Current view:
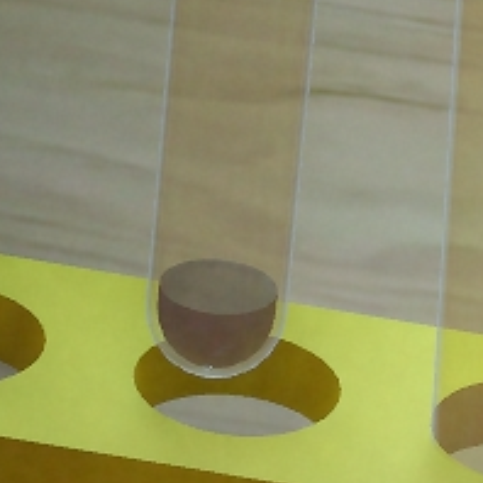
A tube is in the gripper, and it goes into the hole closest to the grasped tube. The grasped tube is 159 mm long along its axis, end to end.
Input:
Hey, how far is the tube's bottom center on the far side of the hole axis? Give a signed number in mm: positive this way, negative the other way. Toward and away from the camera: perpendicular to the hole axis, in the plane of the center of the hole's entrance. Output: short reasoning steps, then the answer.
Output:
Bottom at (210, 369), hole at (237, 382)
Gap along the axis ≈ 2.0 mm
Pushed straight in, it lands at (209, 385)
Its miss has a component of 5.6 px towards the camera
Scale that way ≈ 4.72 px/mm
Offset = 5.6 / 4.72 = 1.2 mm
Answer: -1.2

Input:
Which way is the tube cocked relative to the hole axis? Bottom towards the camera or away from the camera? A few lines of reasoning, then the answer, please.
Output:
Bottom at (210, 369)
30 mm back along its center line: (234, 117)
If it were straight, that would be at (235, 122)
The difference has a component of 4.9 px away from the camera
At about 4.49 px/mm, that's 4.9 / 4.49 = 1.1 mm
Its tail end leans asin(1.1 / 30) = 2° that way, so its bottom points towards the camera
Answer: towards
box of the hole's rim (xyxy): [133, 330, 340, 437]
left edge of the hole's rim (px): (132, 372)
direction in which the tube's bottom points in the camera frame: [-0.11, 0.89, 0.45]
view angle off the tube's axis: 62 deg
